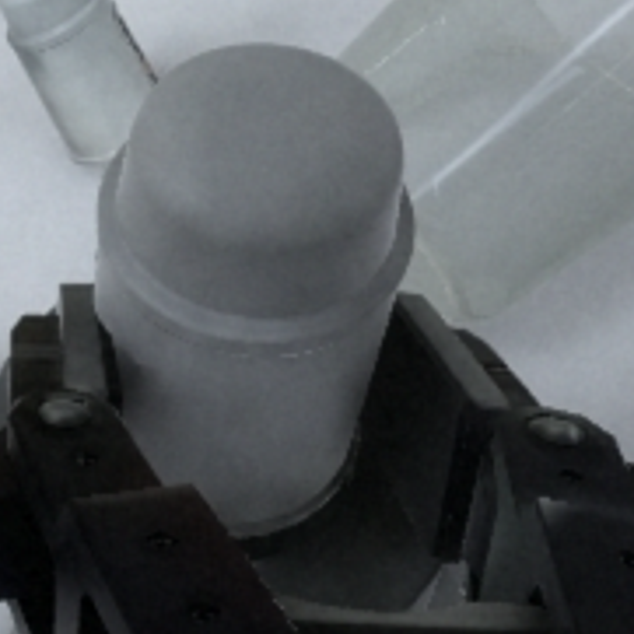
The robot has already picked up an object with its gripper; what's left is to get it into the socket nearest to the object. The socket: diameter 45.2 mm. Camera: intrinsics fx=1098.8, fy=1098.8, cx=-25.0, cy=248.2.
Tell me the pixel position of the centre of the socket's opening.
[212, 434]
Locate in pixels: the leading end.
[216, 409]
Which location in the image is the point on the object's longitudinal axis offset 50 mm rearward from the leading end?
[252, 228]
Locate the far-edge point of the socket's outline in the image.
[216, 324]
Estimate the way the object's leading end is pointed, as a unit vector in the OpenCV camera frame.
[0.09, 0.57, 0.82]
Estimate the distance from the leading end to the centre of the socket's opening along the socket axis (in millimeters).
6.2 mm
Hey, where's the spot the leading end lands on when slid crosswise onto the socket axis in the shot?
[213, 414]
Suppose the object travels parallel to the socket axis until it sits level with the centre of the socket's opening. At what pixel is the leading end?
[215, 429]
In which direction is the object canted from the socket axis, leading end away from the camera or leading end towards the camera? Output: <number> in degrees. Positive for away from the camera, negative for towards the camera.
5
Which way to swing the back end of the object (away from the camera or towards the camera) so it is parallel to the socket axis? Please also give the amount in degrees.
Away, 5°
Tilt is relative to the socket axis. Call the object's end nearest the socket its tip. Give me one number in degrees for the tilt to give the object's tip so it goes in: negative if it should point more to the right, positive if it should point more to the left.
-4°
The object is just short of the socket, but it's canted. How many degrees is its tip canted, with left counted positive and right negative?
+4°
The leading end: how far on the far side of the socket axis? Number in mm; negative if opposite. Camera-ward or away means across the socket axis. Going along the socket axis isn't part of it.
1.0
